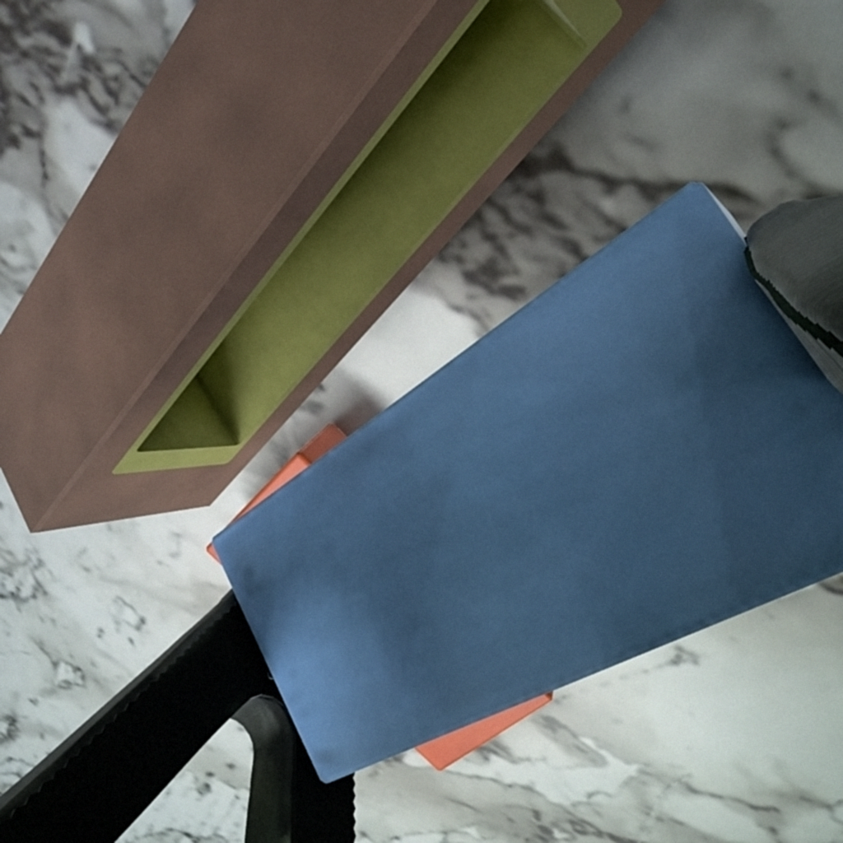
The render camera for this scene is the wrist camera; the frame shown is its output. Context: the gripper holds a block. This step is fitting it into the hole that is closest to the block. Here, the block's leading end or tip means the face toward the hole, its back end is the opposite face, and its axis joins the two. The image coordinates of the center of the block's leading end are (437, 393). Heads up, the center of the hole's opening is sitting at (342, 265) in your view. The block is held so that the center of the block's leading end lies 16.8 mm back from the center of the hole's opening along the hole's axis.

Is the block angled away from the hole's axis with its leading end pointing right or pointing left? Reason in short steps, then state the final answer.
Leading end at (437, 393)
20 mm back along its center line: (539, 575)
If it were straight, that would be at (560, 562)
The difference has a component of 25.4 px left
At about 10.91 px/mm, that's 25.4 / 10.91 = 2.3 mm
Its back end leans asin(2.3 / 20) = 7° that way, so its leading end points right
So: right
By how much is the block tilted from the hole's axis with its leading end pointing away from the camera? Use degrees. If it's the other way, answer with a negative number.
-7
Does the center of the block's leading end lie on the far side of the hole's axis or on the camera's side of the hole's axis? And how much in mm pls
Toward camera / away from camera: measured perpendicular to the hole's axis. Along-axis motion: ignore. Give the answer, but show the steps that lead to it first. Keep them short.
Leading end at (437, 393), hole at (342, 265)
Gap along the axis ≈ 16.8 mm
Pushed straight in, it lands at (350, 273)
Its miss has a component of 10.4 px away from the camera
Scale that way ≈ 5.13 px/mm
Offset = 10.4 / 5.13 = 2.0 mm
So: far side, 2.0 mm
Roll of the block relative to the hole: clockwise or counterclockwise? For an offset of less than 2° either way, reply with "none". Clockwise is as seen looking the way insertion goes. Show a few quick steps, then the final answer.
Across its leading end, its midline runs from (253, 526) to (714, 193)
Matched to the hole, that would run from (249, 527) to (715, 195)
So it's rolled about 1° counterclockwise
So: none
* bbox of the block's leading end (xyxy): [206, 174, 728, 539]
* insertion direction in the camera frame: [-0.55, -0.77, 0.32]
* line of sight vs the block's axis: 77°
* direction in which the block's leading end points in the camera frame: [-0.47, -0.86, 0.20]
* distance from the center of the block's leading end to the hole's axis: 2.0 mm
